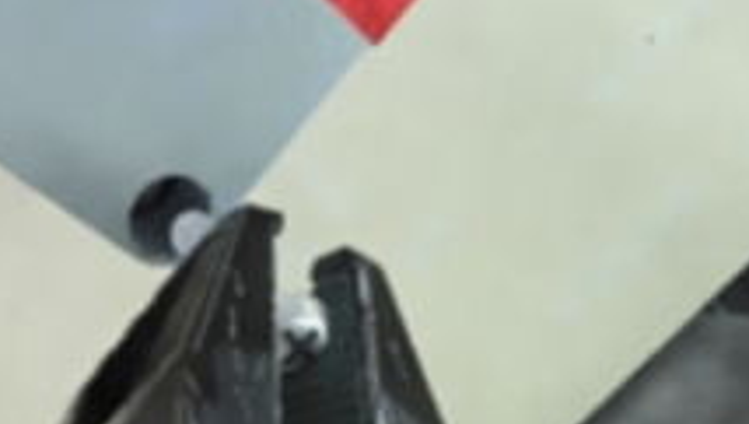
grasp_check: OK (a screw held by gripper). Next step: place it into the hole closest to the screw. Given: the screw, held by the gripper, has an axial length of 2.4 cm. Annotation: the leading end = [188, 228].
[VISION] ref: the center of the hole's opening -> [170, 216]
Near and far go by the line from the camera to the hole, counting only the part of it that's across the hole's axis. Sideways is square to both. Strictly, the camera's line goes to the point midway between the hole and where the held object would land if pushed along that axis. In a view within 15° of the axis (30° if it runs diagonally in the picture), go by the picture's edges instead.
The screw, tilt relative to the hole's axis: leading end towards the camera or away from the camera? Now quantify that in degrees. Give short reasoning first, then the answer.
Leading end at [188, 228]
20 mm back along its center line: [278, 324]
If it were straight, that would be at [280, 322]
The difference has a component of 0.5 px away from the camera
At about 9.76 px/mm, that's 0.5 / 9.76 = 0.1 mm
Its rear end leans asin(0.1 / 20) = 0° that way
So: 0 degrees
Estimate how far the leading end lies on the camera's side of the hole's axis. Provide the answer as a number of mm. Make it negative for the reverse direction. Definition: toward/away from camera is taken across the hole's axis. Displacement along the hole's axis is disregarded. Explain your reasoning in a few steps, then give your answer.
Leading end at [188, 228], hole at [170, 216]
Gap along the axis ≈ 1.0 mm
Pushed straight in, it lands at [184, 224]
Its miss has a component of 15.0 px away from the camera
Scale that way ≈ 9.06 px/mm
Offset = 15.0 / 9.06 = 1.7 mm
So: -1.7
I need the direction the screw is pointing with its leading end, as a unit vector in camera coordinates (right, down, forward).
[-0.38, -0.38, 0.84]
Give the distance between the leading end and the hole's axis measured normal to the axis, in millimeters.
1.7
